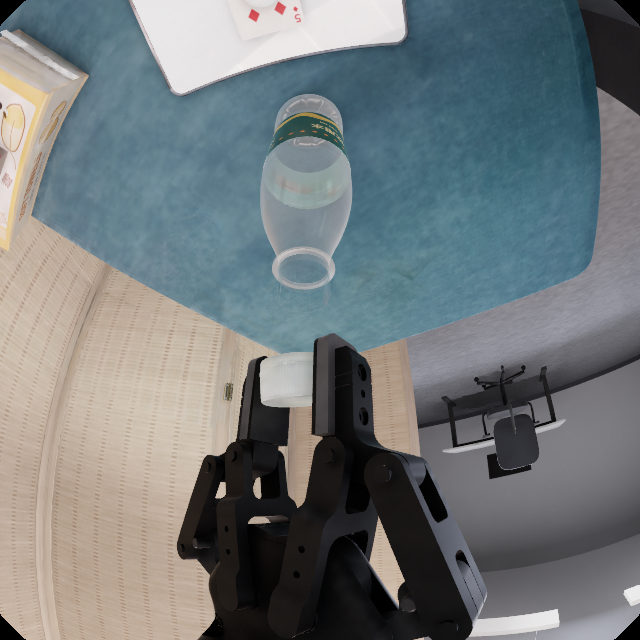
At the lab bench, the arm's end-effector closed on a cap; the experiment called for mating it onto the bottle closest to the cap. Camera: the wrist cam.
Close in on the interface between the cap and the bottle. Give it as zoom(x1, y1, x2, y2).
zoom(200, 250, 370, 420)
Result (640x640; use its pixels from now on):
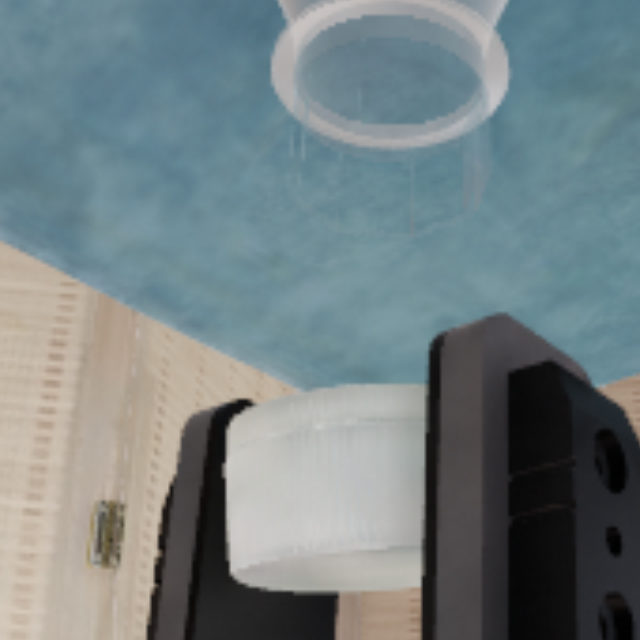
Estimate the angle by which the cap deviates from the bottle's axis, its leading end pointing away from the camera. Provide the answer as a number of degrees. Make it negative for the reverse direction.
-7
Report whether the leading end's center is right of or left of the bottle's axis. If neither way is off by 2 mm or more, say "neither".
neither
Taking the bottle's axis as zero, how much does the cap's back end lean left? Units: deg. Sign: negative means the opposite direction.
-5
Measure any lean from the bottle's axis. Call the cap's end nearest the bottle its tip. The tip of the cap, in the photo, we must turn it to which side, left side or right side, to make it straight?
right
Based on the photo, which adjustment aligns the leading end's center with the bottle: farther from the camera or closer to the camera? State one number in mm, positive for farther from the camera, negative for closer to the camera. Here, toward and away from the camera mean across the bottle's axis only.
-1.8
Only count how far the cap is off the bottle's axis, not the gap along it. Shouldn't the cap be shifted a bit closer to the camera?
Yes
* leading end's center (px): [366, 425]
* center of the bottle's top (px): [386, 184]
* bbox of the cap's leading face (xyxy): [227, 382, 504, 459]
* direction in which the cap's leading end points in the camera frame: [-0.08, -0.91, 0.40]
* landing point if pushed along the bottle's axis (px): [373, 192]
